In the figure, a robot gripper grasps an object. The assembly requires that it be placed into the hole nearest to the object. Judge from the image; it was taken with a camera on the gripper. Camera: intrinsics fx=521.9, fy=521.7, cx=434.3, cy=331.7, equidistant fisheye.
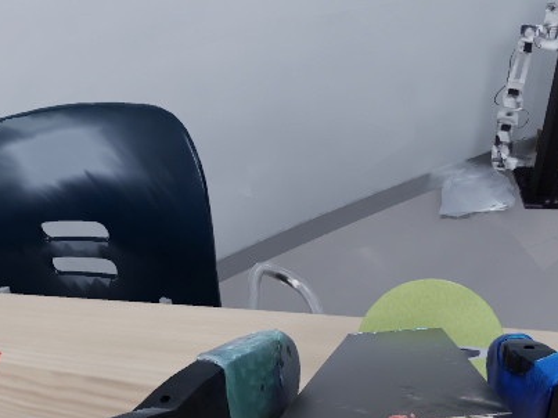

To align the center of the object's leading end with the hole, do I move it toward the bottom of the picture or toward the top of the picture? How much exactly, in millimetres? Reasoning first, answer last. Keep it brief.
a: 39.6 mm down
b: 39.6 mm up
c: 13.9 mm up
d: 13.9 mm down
Leading end at (394, 331), hole at (431, 355)
Gap along the axis ≈ 16.4 mm
Pushed straight in, it lands at (394, 328)
Its miss has a component of 27.8 px toward the top of the picture
Scale that way ≈ 2.0 px/mm
Offset = 27.8 / 2.0 = 13.9 mm
=> d
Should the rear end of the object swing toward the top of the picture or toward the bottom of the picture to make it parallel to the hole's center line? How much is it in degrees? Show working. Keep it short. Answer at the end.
Leading end at (394, 331)
50 mm back along its center line: (397, 345)
If it were straight, that would be at (394, 342)
The difference has a component of 2.1 px toward the bottom of the picture
At about 2.69 px/mm, that's 2.1 / 2.69 = 0.8 mm
Its rear end leans asin(0.8 / 50) = 1° that way, so its leading end points toward the top of the picture
=> 1° up
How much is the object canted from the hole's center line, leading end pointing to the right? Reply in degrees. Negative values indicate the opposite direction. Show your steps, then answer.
Leading end at (394, 331)
50 mm back along its center line: (397, 345)
If it were straight, that would be at (394, 342)
The difference has a component of 3.1 px to the right
At about 2.7 px/mm, that's 3.1 / 2.7 = 1.1 mm
Its rear end leans asin(1.1 / 50) = 1° that way, so its leading end points to the left
=> -1
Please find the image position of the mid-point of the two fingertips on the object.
(394, 334)
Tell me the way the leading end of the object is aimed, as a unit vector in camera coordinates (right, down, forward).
[-0.09, -0.10, 0.99]
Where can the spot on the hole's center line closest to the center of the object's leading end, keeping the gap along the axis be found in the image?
(433, 360)
